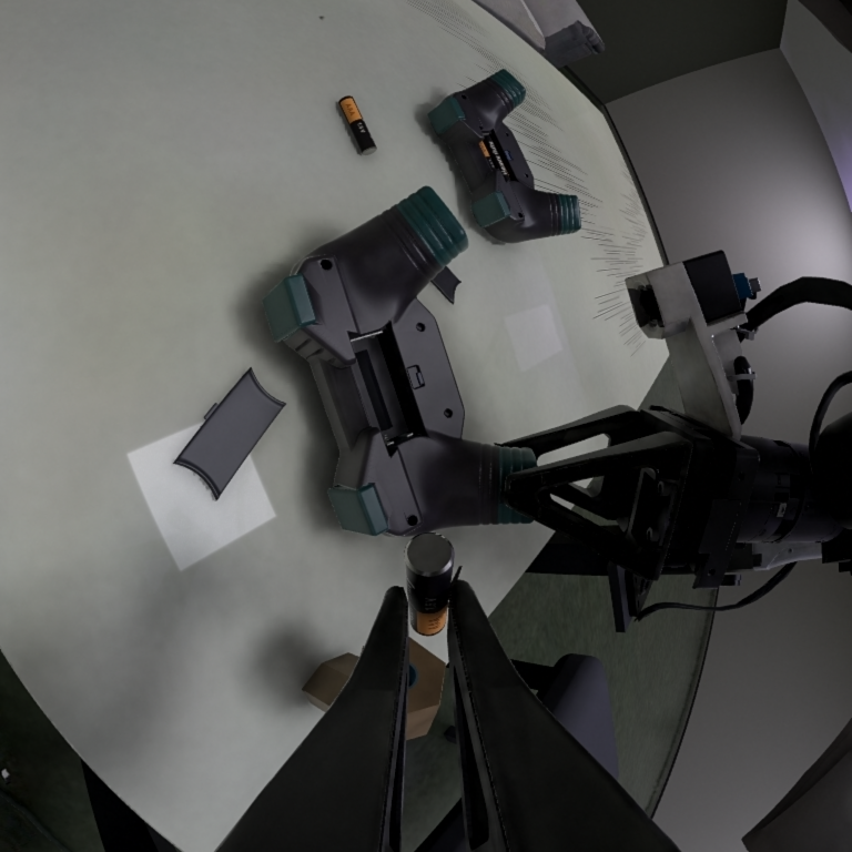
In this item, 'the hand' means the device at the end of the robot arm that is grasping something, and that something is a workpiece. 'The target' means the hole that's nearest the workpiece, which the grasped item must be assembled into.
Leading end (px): (427, 621)
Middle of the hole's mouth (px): (399, 674)
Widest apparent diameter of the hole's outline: 32 px
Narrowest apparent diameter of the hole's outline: 27 px
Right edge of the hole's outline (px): (415, 678)
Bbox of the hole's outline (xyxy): [383, 661, 415, 688]
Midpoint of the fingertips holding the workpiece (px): (427, 598)
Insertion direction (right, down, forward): [-0.14, 0.86, 0.49]
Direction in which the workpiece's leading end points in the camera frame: [0.00, 0.69, 0.72]
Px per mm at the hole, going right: 3.0
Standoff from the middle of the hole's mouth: 31.0 mm
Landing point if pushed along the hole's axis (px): (414, 670)
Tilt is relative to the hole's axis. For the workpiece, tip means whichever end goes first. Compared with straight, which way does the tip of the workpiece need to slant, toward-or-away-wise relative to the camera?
Toward the camera
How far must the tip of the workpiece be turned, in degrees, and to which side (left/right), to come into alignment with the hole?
5 degrees, left
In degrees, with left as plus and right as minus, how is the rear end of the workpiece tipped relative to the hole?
+5°
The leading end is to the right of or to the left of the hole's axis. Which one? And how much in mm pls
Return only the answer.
Right, 4.4 mm
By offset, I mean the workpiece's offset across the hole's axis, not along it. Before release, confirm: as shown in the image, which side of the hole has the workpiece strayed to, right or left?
Right
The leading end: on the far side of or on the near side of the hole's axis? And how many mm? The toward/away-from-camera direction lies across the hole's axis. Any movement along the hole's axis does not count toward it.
Far side, 3.1 mm
